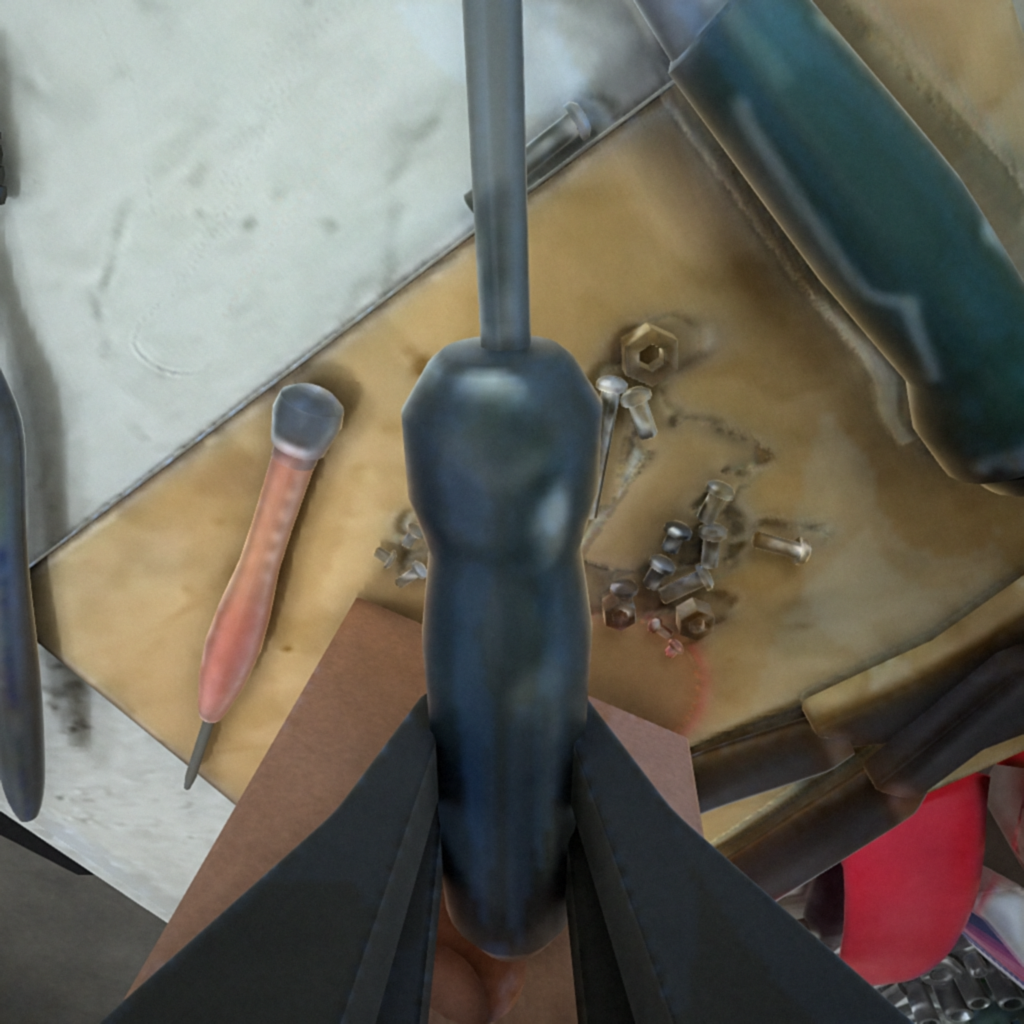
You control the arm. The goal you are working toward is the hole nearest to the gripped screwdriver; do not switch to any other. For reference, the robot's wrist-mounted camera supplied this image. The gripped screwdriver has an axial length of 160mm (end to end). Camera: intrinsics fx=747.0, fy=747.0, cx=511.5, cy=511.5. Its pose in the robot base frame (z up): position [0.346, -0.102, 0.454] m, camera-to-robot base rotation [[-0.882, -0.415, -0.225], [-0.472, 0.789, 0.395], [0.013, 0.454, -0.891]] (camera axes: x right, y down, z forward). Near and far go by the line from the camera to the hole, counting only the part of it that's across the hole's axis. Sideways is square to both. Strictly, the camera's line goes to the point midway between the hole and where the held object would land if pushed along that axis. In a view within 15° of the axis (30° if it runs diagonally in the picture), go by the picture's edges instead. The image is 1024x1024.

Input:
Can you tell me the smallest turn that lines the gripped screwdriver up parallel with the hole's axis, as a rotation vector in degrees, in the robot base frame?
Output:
[-1, 0, -24]
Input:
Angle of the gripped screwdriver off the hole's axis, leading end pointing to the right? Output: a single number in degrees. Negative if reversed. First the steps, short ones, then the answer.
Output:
Leading end at (512, 918)
50 mm back along its center line: (507, 642)
If it were straight, that would be at (677, 673)
The difference has a component of 154.6 px to the left
At about 8.43 px/mm, that's 154.6 / 8.43 = 18.3 mm
Its tail end leans asin(18.3 / 50) = 21° that way, so its leading end points to the right
Answer: 21
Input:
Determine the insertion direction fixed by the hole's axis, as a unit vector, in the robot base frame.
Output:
[-0.08, 1.00, 0.00]
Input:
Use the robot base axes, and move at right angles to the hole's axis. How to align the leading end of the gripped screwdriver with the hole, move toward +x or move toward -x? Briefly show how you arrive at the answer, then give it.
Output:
Move to the right ≈ -3.1 mm, along [-0.87, -0.07, 0.50]
Move away from the viewer ≈ -1.5 mm, along [-0.49, -0.04, -0.87]
x: -3.1 × -0.87 + -1.5 × -0.49 = 3.4 mm
Answer: +x
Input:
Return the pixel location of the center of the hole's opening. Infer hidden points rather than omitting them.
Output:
(466, 951)
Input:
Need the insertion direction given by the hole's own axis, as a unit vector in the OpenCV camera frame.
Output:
[-0.40, 0.82, 0.41]
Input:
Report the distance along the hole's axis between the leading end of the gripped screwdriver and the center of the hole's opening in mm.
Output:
10.2 mm
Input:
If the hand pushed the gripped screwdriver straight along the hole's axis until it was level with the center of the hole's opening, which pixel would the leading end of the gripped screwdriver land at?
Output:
(486, 957)
